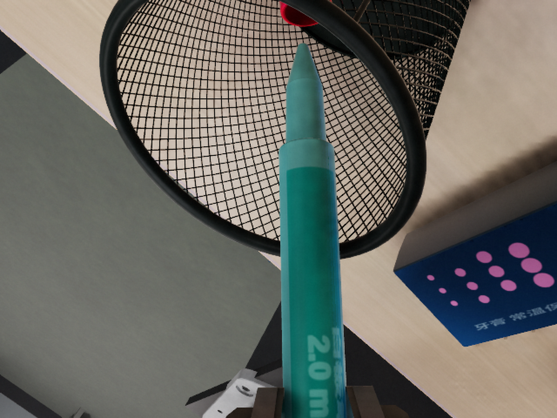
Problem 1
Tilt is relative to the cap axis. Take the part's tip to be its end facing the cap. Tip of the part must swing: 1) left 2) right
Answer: 1
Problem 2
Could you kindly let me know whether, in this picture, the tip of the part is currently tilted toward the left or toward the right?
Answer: The tip is tilted toward the right.
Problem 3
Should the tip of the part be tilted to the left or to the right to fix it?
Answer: The tip should be tilted to the left.
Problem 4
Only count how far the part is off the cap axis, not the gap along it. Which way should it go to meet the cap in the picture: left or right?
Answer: Right
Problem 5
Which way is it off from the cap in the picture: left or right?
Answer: Left
